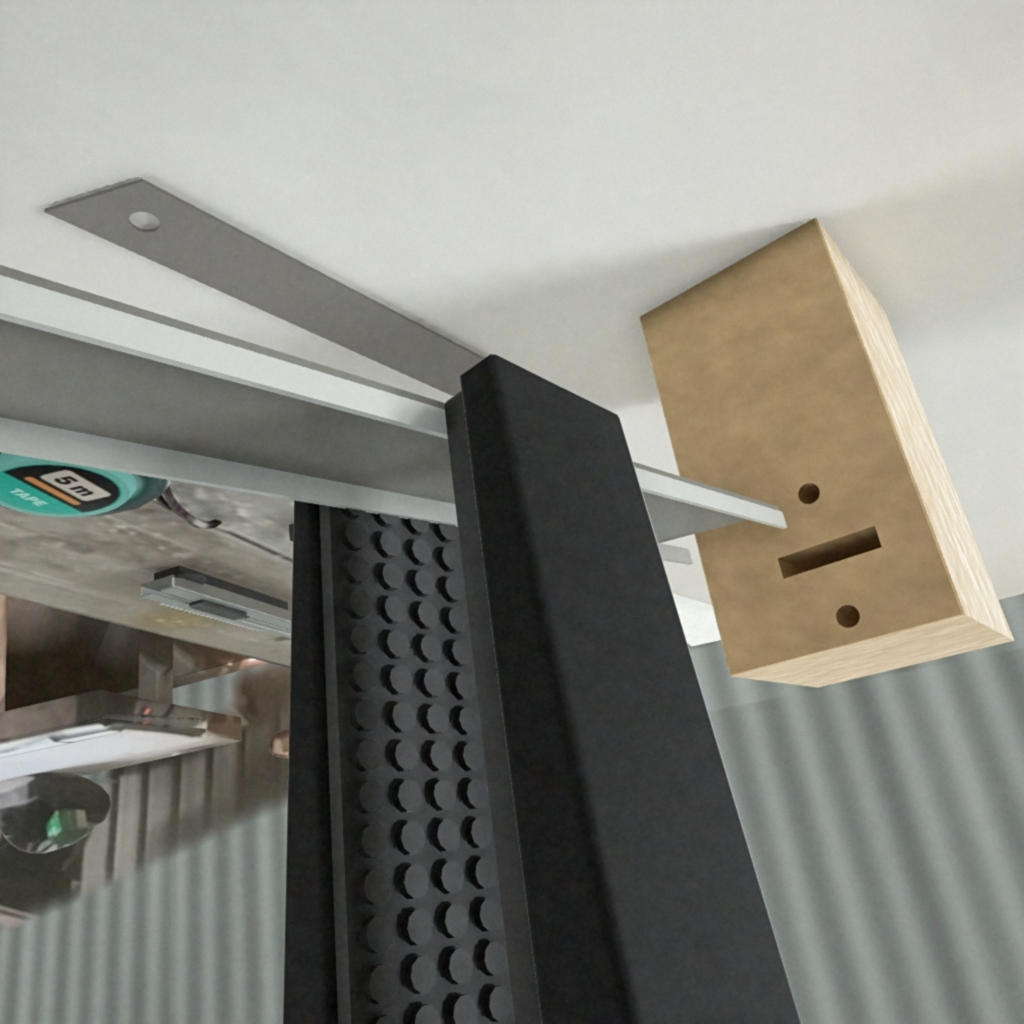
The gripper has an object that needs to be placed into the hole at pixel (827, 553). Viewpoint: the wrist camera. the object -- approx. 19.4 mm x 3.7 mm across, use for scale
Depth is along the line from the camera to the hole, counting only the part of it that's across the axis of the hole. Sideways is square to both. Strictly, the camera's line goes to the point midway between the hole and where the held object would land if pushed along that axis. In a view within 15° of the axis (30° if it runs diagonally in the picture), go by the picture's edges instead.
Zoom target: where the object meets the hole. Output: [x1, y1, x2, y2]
[600, 380, 970, 750]
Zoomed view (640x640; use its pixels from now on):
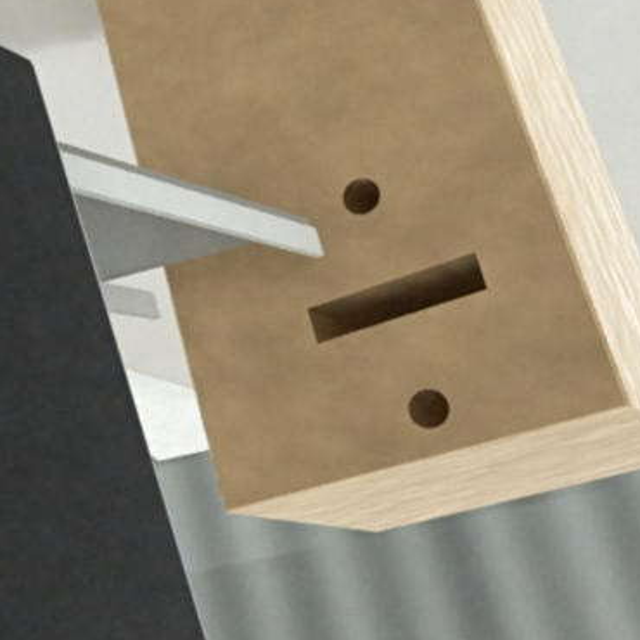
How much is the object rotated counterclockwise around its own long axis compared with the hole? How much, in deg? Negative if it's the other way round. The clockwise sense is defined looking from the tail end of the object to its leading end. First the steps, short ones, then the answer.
Across its leading end, its midline runs from (226, 255) to (236, 288)
Matched to the hole, that would run from (226, 255) to (236, 288)
So it's rolled about 0°
Answer: 0
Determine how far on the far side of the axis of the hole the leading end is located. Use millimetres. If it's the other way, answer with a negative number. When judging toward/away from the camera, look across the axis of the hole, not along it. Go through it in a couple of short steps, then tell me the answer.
Leading end at (231, 271), hole at (394, 299)
Gap along the axis ≈ 31.9 mm
Pushed straight in, it lands at (344, 321)
Its miss has a component of 33.8 px away from the camera
Scale that way ≈ 8.41 px/mm
Offset = 33.8 / 8.41 = 4.0 mm
Answer: 4.0
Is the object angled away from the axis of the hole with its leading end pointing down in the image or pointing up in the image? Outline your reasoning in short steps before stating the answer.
Leading end at (231, 271)
20 mm back along its center line: (126, 248)
If it were straight, that would be at (137, 231)
The difference has a component of 19.9 px down in the image
At about 10.99 px/mm, that's 19.9 / 10.99 = 1.8 mm
Its tail end leans asin(1.8 / 20) = 5° that way, so its leading end points up in the image
Answer: up
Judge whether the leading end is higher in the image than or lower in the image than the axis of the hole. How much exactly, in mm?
lower, 4.7 mm
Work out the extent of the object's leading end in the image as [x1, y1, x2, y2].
[150, 224, 319, 319]
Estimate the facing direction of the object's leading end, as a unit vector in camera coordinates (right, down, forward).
[0.68, 0.13, 0.72]
